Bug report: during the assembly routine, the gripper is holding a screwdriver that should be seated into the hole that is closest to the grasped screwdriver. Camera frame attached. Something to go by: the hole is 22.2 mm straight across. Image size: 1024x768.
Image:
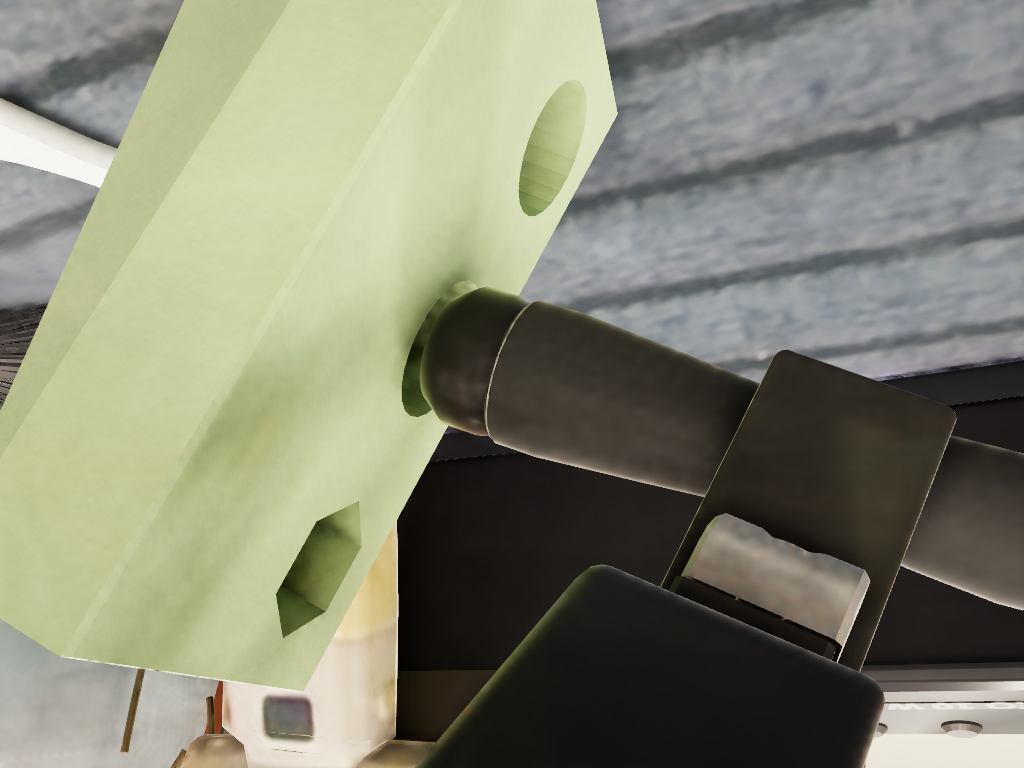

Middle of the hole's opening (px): [442, 349]
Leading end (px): [437, 346]
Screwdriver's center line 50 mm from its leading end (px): [773, 452]
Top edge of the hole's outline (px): [473, 282]
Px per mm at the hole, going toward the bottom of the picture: 6.6
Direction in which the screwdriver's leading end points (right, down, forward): [-0.90, -0.29, 0.32]
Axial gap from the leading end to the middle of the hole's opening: 0.002 m
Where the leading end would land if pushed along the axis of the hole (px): [427, 342]

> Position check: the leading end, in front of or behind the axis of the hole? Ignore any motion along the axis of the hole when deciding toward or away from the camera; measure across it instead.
In front

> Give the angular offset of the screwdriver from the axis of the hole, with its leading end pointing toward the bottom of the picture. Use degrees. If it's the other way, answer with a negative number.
6
